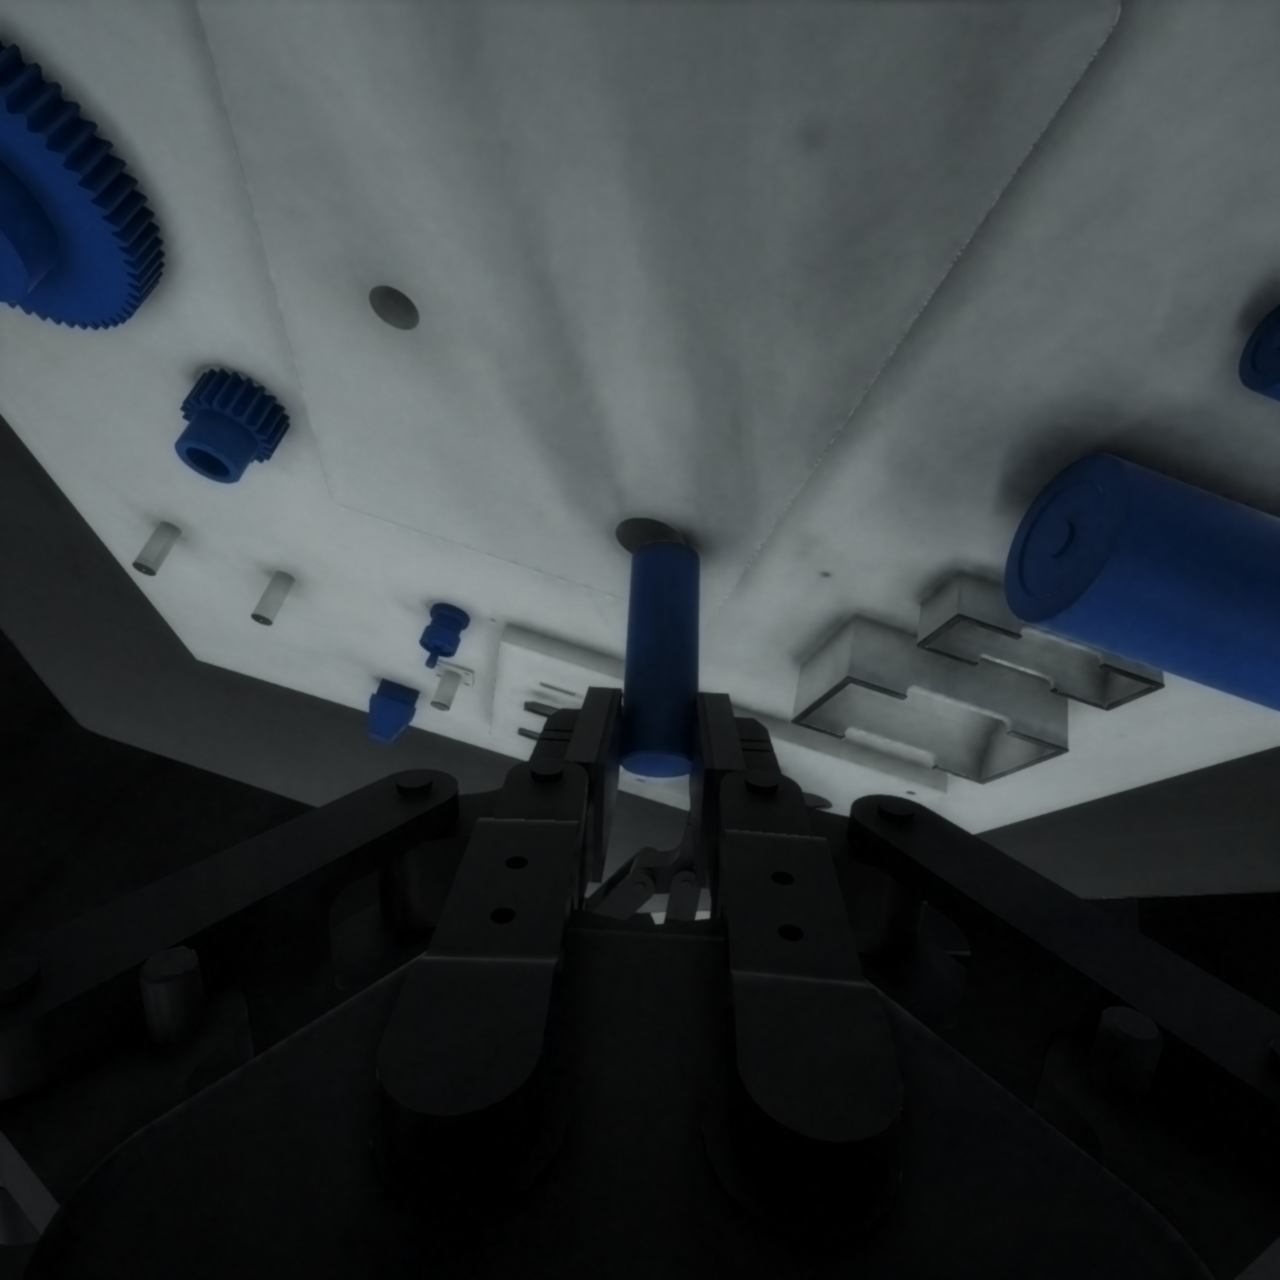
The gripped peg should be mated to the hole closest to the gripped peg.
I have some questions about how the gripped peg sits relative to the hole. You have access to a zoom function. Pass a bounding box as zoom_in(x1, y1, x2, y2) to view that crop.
zoom_in(520, 460, 840, 780)
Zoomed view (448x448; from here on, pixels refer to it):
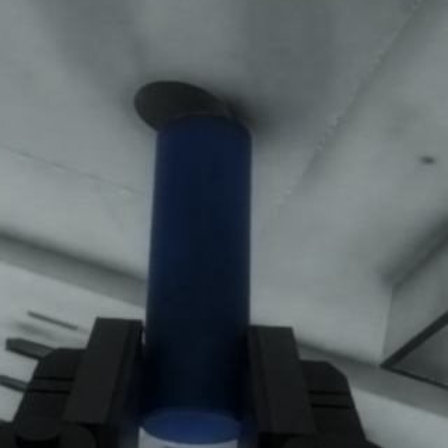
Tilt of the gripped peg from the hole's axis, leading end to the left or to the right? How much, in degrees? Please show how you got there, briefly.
Leading end at x=204, y=138
50 mm back along its center line: x=191, y=426
If it were straight, that would be at x=126, y=418
The difference has a component of 65.0 px to the right
At about 6.88 px/mm, that's 65.0 / 6.88 = 9.4 mm
Its back end leans asin(9.4 / 50) = 11° that way, so its leading end points to the left
Answer: left, 11°
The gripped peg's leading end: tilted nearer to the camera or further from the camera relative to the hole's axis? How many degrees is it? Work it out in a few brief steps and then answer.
If it were straight, the gripped peg would be seen about 57° from end-on
It's seen about 56° from end-on
Its back end leans 57 - 56 = 1° nearer to the camera, so its leading end points further from the camera
Answer: further, 1°
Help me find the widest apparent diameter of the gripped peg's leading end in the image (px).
96 px
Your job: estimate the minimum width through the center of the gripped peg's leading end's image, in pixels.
54 px
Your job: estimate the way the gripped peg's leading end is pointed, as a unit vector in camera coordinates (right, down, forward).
[0.05, -0.88, 0.46]
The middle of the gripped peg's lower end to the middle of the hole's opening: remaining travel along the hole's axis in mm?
4.1 mm
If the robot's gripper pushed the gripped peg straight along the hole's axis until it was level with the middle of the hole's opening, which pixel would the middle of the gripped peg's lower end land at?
x=209, y=118
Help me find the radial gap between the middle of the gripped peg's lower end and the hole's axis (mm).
4.7 mm
